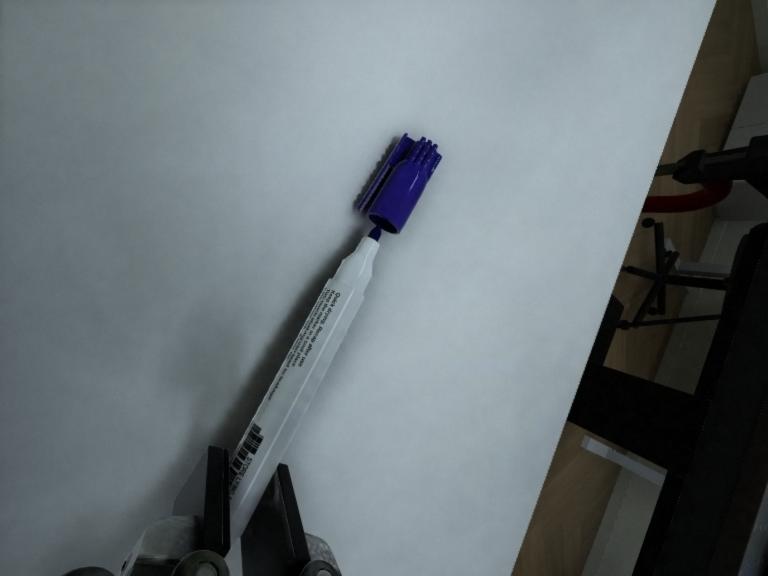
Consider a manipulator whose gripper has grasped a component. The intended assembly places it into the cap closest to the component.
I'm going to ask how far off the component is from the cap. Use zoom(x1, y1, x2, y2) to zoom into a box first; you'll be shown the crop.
zoom(320, 190, 430, 300)
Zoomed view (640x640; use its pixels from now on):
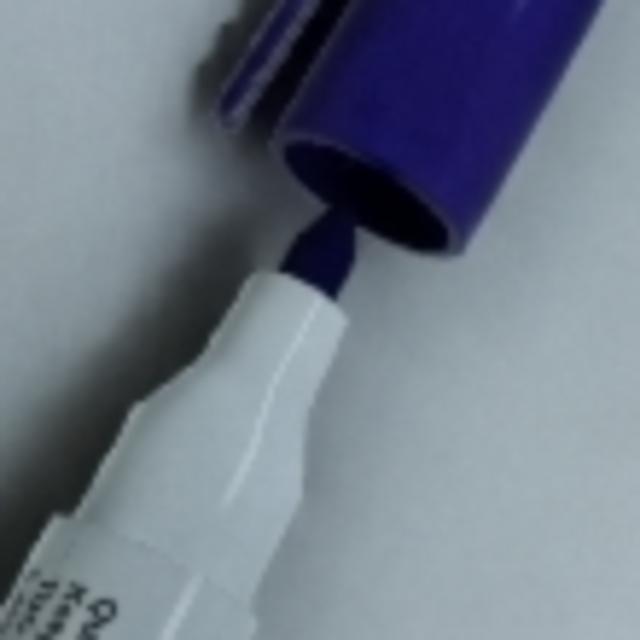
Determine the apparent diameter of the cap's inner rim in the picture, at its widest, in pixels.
191 px
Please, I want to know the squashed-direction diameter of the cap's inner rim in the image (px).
59 px
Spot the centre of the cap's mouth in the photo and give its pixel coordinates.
[366, 197]
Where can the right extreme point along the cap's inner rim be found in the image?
[448, 247]
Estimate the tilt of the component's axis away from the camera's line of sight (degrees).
68°
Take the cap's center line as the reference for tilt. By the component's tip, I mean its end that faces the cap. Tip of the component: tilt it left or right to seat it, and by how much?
Right by 2°
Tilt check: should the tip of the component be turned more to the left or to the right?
right
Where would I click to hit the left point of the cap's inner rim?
[284, 148]
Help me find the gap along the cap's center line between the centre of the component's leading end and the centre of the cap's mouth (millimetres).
2.0 mm
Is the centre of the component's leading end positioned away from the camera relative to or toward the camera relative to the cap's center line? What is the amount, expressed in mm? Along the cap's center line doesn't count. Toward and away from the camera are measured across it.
toward, 2.1 mm
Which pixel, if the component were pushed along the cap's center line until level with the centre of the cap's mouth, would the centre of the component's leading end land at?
[362, 183]
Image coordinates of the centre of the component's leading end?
[348, 208]
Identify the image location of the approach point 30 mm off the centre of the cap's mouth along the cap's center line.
[150, 570]
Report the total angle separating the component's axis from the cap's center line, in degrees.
5°
